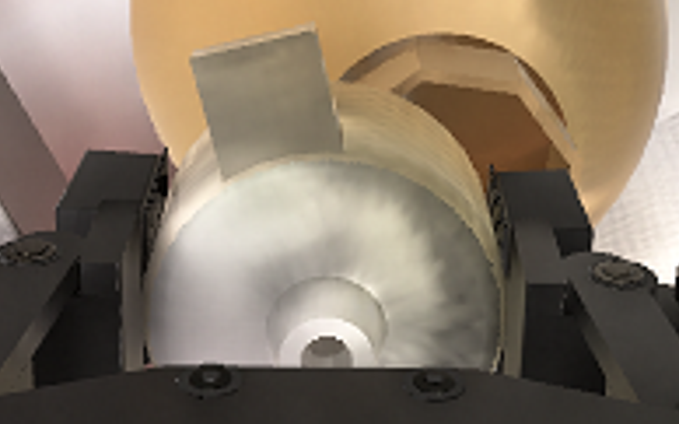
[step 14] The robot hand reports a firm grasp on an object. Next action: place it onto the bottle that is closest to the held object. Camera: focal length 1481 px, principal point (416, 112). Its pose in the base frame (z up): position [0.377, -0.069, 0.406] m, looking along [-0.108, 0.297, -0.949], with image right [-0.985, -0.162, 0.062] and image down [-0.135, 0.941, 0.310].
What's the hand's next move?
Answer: Shift the object 14.7 mm right and 1.1 mm to the near side. Then push it straight on.
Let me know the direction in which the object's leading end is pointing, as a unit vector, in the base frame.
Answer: [0.00, -0.02, -1.00]
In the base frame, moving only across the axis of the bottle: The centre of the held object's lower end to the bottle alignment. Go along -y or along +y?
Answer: -y
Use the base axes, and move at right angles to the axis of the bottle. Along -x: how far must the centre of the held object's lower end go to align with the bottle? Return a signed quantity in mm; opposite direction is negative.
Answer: 13.9
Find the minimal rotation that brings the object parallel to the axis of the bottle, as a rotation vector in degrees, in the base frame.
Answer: [1, 0, 0]
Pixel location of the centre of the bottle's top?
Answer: (450, 194)
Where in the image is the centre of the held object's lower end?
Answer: (326, 232)
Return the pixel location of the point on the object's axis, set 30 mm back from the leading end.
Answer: (327, 360)
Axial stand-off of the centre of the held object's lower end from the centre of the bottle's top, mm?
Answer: 4.1 mm
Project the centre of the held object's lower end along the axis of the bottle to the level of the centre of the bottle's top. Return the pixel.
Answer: (326, 219)
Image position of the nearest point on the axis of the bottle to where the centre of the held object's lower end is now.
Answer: (453, 207)
